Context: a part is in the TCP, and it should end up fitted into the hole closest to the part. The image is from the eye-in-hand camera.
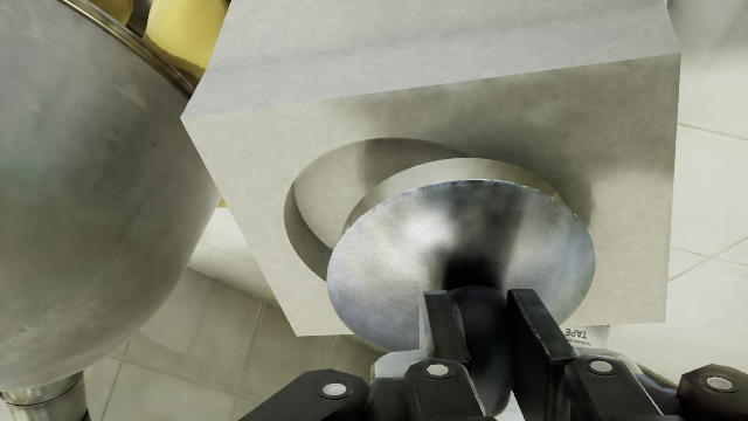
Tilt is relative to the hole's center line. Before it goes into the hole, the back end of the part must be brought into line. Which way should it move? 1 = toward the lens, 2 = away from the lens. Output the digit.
2
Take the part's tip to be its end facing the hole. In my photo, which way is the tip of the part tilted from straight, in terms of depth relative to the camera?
Away from the camera
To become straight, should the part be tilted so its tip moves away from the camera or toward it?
It should be tilted so its tip moves toward the camera.
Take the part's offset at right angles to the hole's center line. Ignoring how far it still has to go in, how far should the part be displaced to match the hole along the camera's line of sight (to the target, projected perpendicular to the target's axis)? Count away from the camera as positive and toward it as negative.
+13.3 mm
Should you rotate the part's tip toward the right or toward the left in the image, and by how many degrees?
Toward the right, 9°
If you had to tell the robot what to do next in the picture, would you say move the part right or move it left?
I'd say move it left.
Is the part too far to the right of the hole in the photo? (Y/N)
Y
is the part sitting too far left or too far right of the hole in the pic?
too far right
